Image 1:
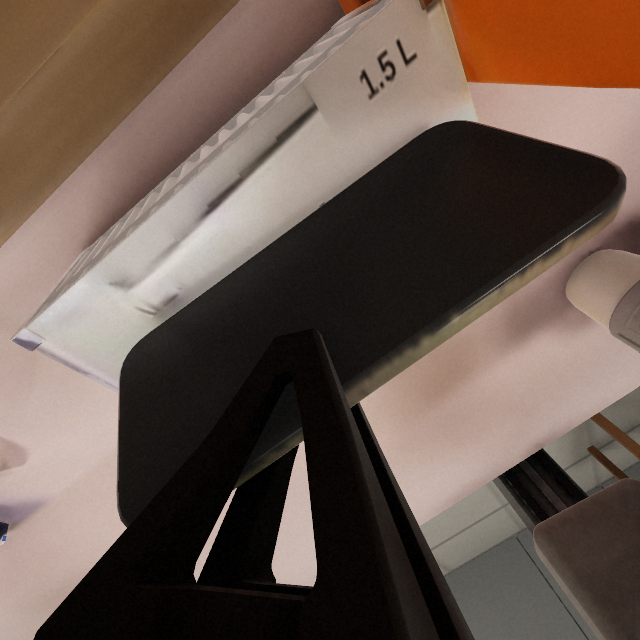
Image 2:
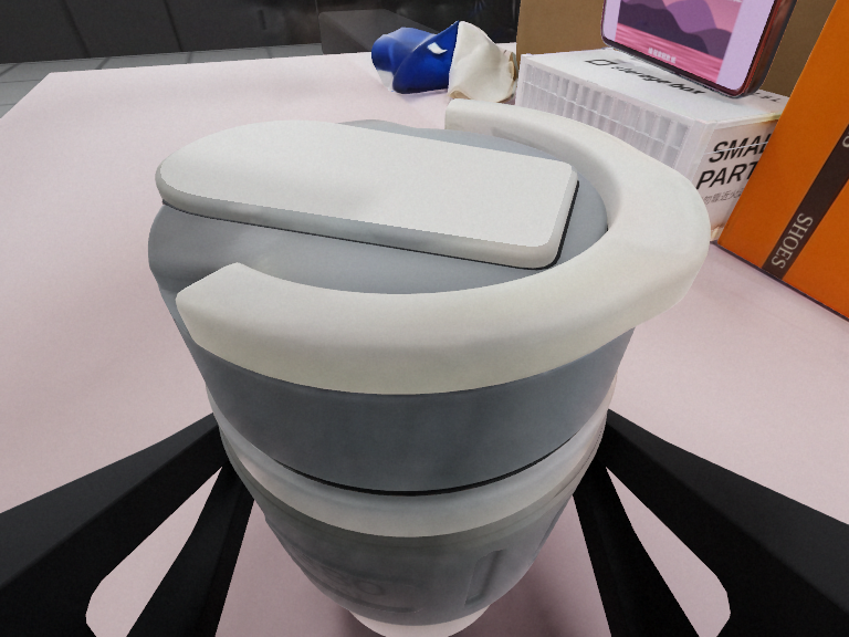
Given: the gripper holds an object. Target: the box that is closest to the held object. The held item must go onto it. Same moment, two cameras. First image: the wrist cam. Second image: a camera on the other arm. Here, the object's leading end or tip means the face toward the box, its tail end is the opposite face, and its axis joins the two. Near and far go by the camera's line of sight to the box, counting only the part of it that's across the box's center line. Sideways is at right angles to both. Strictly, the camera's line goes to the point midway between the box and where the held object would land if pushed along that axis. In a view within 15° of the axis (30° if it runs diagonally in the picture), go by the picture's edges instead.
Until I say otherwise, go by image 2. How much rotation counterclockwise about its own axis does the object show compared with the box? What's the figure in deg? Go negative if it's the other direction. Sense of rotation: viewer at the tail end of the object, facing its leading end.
-5
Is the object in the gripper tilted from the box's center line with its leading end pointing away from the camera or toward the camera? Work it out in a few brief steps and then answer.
If it were straight, the object would be seen about 80° from end-on
It's seen about 70° from end-on
Its tail end leans 80 - 70 = 10° toward the camera, so its leading end points away from the camera
Answer: Away
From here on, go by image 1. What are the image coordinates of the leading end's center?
(284, 243)
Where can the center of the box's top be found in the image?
(281, 263)
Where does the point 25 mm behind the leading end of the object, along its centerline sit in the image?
(306, 274)
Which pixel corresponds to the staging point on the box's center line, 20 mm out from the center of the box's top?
(290, 282)
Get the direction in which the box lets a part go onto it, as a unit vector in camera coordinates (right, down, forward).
[-0.27, -0.53, 0.80]
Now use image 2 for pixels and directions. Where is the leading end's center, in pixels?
(664, 67)
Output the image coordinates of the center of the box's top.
(644, 76)
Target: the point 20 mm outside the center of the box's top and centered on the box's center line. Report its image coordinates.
(654, 46)
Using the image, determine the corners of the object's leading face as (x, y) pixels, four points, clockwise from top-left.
(604, 45), (614, 42), (744, 97), (731, 101)
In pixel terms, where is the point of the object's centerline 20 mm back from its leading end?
(671, 37)
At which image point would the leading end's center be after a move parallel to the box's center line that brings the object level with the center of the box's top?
(660, 77)
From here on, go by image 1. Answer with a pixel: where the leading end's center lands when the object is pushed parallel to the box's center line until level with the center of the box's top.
(281, 238)
